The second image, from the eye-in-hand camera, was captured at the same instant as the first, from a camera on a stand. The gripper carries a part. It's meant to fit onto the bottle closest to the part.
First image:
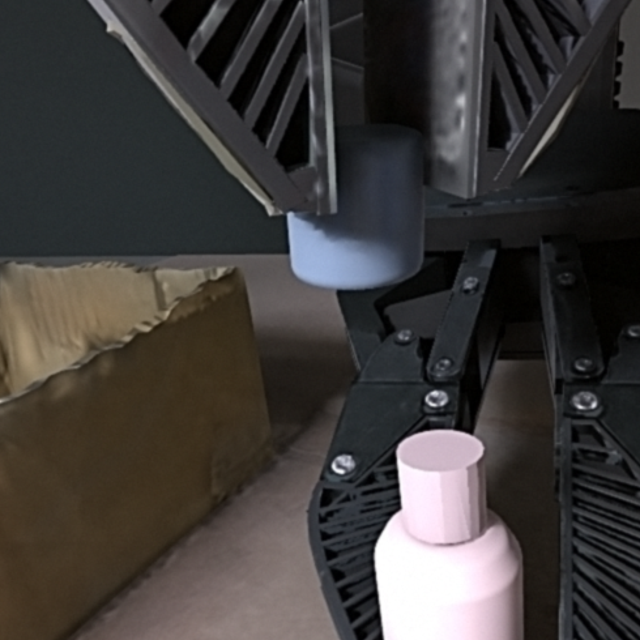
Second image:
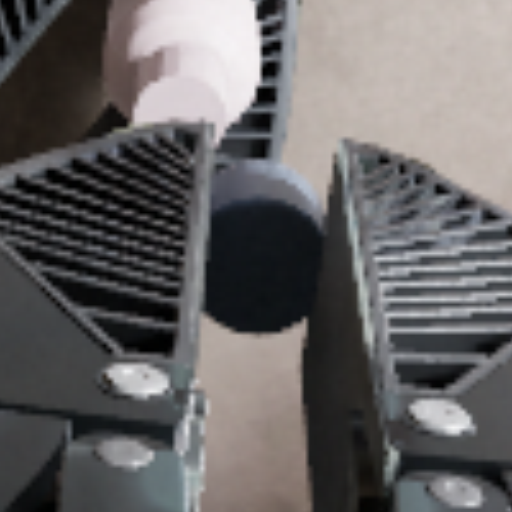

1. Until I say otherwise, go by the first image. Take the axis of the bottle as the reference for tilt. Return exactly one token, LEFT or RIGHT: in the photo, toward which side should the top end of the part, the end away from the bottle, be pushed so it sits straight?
LEFT
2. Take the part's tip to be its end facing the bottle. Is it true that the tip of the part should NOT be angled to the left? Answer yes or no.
yes
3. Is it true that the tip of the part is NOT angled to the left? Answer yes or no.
no
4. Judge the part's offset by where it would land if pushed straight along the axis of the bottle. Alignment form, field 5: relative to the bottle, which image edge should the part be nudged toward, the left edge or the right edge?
Right edge
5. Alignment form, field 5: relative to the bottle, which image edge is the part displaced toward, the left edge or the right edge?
Left edge
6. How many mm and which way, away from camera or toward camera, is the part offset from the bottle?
3 mm toward the camera.
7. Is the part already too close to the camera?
Yes
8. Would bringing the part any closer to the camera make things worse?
Yes
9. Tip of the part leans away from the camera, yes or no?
Yes
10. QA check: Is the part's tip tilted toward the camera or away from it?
The tip is tilted 6° away from the camera.
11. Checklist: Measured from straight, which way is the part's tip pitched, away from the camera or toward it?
The tip is pitched 6° away from the camera.
